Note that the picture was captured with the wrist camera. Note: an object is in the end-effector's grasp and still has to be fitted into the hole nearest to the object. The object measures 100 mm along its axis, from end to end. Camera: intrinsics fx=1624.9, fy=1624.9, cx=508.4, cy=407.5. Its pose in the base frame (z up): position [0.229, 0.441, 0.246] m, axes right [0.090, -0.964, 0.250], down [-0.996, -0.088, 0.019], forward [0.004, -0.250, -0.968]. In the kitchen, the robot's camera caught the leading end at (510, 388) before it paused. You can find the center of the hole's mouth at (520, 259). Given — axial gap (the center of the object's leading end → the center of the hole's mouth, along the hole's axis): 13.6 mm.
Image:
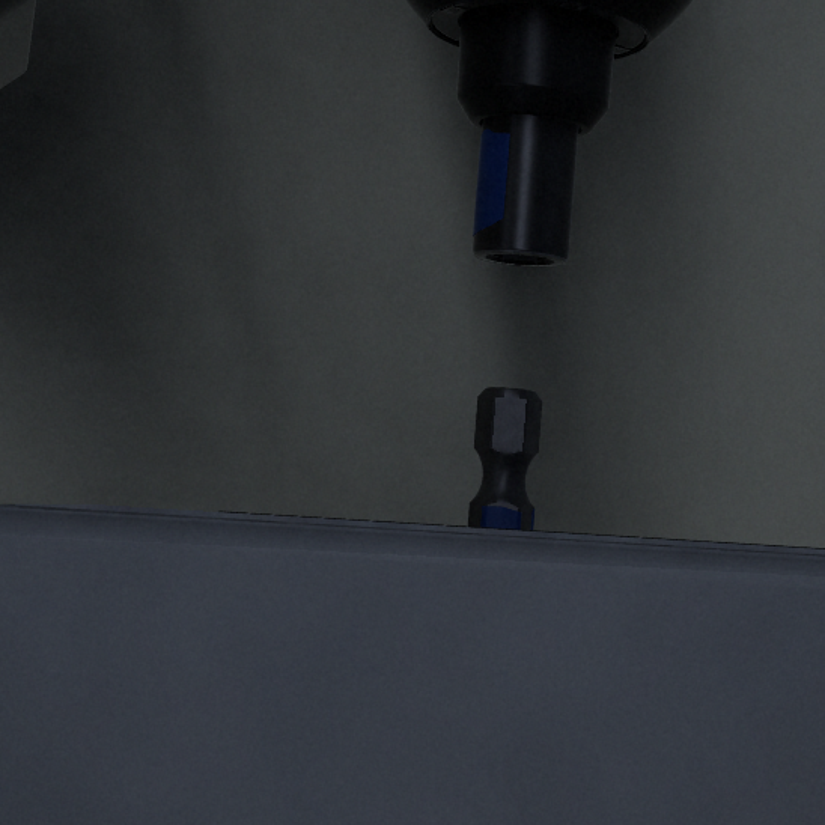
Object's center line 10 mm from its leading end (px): (503, 480)
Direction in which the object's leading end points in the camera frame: [0.08, -1.00, 0.03]
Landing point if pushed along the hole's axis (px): (520, 265)
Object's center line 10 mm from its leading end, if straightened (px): (503, 480)
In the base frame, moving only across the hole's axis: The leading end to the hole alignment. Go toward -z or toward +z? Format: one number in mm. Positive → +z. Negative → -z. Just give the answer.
4.7
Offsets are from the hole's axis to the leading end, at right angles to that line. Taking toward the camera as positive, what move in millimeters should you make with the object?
4.9 mm
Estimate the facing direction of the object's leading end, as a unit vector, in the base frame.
[1.00, 0.01, -0.03]
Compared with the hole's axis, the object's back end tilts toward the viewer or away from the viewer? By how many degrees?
1° away
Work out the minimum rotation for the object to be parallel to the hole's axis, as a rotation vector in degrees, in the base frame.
[0, 1, 0]
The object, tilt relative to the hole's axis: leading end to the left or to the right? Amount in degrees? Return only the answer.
0°
